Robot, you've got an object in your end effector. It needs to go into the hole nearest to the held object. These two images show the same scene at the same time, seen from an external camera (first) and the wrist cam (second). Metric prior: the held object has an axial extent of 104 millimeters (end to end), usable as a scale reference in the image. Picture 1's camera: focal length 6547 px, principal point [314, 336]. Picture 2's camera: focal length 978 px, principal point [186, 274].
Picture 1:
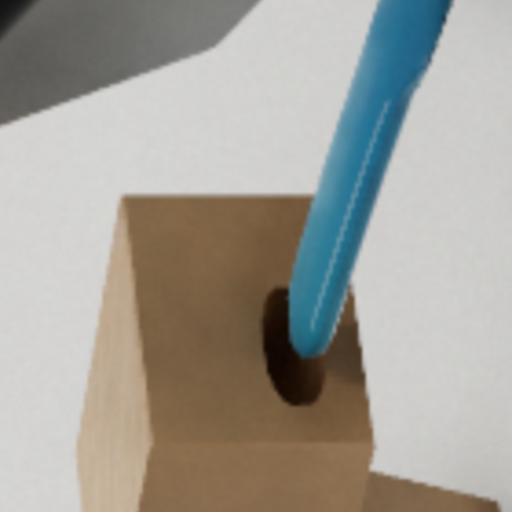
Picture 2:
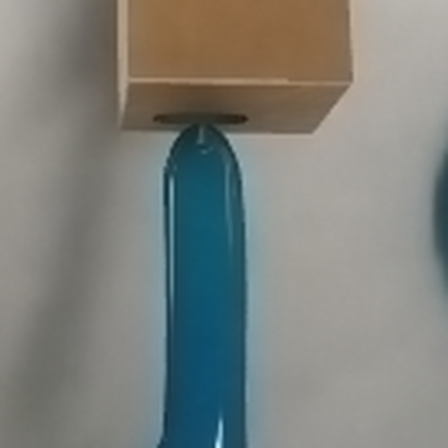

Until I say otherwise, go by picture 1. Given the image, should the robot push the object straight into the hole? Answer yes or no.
No. Swing the object's back end 4° left, pivoting on its leading end. Then slide it straight in.

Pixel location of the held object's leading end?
[300, 339]

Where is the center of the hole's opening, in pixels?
[293, 346]

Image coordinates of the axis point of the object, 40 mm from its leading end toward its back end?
[384, 81]

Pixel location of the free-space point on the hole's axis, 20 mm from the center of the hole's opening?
[320, 219]

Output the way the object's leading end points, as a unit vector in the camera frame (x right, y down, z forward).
[-0.19, 0.59, 0.78]

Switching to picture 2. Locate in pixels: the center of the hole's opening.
[200, 119]

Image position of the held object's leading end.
[201, 125]

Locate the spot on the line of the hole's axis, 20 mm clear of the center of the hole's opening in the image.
[204, 251]

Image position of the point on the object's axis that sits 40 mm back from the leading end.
[205, 394]

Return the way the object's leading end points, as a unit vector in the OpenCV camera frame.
[-0.01, -1.00, 0.10]

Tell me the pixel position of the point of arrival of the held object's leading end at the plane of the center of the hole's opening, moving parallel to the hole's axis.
[201, 120]

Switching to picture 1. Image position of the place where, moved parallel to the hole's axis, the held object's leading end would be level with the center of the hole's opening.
[299, 344]

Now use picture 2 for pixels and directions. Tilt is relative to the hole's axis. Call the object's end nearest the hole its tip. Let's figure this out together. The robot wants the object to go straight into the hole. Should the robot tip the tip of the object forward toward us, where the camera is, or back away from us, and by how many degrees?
Back away from us, 4 degrees.

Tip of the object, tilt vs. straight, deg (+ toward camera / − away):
4°

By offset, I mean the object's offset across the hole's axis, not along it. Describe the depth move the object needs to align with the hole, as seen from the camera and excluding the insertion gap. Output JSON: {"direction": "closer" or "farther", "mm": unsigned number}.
{"direction": "closer", "mm": 1}
